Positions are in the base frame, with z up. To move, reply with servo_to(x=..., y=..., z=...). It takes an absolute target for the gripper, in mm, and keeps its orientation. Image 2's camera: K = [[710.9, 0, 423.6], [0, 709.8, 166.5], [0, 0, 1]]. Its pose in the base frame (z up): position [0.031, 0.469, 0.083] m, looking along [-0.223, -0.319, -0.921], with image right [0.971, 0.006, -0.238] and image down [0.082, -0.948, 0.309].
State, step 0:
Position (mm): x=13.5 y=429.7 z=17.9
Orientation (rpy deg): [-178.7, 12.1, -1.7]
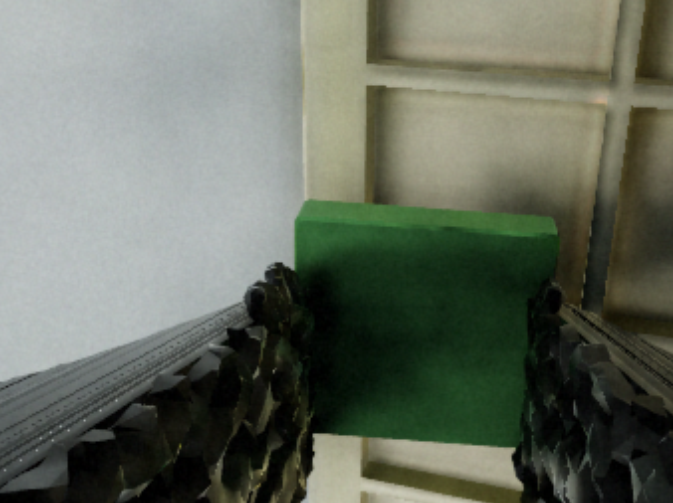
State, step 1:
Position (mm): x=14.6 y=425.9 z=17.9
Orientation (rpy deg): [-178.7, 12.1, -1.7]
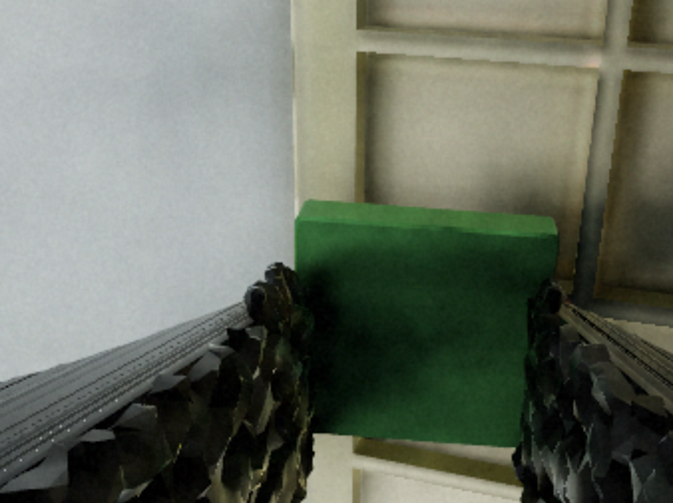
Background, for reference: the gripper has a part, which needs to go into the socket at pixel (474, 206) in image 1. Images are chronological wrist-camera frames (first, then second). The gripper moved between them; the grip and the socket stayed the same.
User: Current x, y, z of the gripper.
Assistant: x=14.6 y=425.9 z=17.9

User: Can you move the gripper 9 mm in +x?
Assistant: servo_to(x=23.6, y=425.9, z=17.9)

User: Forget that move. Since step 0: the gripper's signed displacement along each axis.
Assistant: x=1.1 y=-3.8 z=0.0
